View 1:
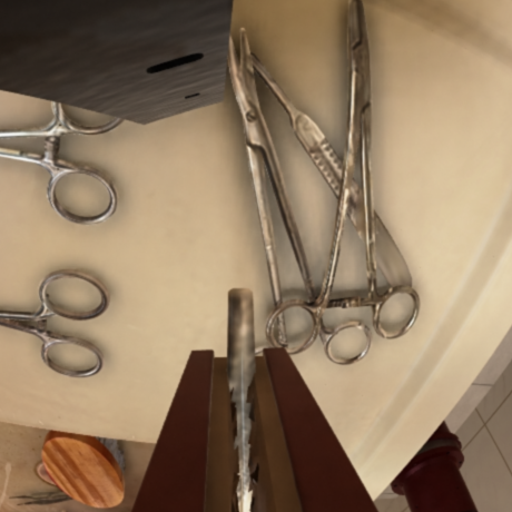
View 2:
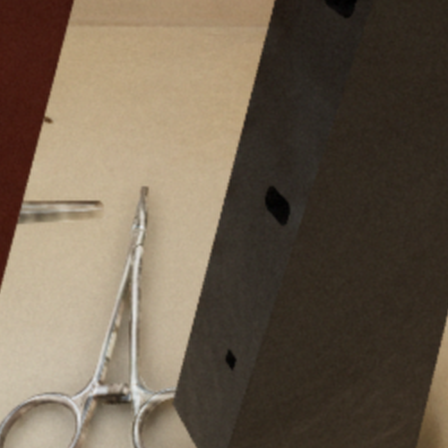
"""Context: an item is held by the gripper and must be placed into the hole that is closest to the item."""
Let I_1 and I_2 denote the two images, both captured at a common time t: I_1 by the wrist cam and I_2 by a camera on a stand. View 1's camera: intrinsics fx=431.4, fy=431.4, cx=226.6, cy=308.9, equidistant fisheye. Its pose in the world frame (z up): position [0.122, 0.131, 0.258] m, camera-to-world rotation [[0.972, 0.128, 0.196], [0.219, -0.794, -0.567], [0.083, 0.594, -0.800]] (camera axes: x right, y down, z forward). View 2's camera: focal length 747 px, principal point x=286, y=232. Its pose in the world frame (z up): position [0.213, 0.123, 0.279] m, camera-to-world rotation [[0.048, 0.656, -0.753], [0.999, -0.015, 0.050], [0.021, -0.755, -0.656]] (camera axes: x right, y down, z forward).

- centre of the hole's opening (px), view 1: x=174, y=63
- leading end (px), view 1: x=240, y=289
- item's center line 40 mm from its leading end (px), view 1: x=242, y=495
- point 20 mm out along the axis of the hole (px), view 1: x=220, y=218
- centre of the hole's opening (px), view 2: x=277, y=205
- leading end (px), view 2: x=103, y=209
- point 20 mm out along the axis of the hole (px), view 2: x=160, y=216
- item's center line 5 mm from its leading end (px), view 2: x=65, y=211
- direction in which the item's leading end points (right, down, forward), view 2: [0.94, -0.04, 0.33]
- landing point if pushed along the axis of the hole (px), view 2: x=281, y=194
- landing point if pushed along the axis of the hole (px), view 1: x=174, y=59

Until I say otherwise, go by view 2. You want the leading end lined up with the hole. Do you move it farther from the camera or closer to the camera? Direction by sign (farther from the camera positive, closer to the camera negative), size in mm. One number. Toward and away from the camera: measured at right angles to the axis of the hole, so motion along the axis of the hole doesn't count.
1.4

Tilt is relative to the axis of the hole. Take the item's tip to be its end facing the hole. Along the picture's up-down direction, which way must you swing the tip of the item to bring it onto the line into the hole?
Upward

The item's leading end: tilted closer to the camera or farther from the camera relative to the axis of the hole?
closer

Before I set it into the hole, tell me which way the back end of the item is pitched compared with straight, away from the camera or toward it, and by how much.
Away from the camera by 14.7°

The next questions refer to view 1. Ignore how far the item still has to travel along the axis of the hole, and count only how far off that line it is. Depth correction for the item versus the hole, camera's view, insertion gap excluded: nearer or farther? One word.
farther
